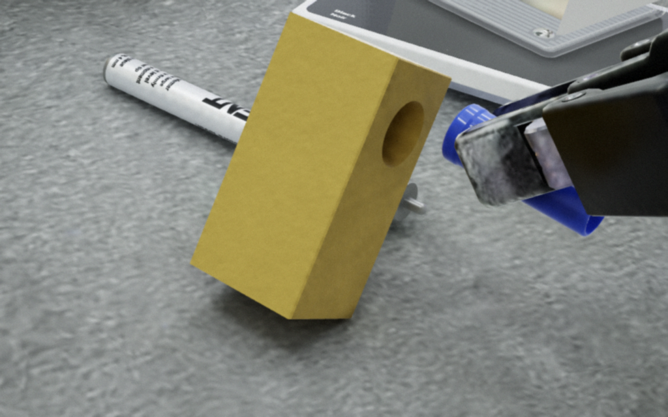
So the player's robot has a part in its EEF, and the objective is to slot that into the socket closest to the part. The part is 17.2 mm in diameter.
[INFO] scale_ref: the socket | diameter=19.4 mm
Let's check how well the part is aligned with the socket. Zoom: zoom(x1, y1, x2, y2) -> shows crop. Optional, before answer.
zoom(330, 0, 640, 310)
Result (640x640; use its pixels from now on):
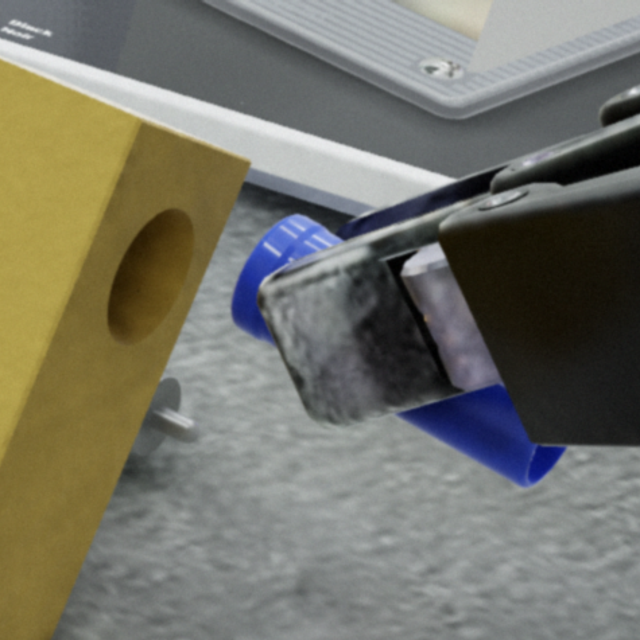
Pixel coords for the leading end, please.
x=265, y=269
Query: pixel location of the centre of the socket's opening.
x=151, y=277
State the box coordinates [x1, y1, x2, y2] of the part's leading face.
[227, 211, 304, 326]
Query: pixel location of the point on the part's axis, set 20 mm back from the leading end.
x=391, y=340
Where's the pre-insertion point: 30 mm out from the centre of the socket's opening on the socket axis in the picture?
x=345, y=365
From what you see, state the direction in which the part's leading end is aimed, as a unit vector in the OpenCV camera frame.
[-0.77, -0.49, 0.40]
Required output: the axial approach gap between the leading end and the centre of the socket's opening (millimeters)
10
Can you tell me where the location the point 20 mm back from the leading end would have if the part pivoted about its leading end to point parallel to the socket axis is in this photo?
x=395, y=326
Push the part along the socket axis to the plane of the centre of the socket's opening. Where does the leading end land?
x=206, y=243
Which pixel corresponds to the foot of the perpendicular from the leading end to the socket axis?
x=211, y=304
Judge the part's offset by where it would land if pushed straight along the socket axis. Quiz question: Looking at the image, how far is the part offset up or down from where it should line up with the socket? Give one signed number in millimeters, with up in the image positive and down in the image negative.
+7 mm
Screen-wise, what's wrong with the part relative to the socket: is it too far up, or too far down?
It's too far up on the screen.
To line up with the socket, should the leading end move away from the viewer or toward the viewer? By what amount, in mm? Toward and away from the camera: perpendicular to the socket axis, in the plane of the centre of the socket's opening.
11 mm toward
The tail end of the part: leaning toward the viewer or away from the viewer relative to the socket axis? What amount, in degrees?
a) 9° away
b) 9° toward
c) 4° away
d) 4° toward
c
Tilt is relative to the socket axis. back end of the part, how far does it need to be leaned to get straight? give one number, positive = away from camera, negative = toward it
-4°
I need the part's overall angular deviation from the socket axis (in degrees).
7
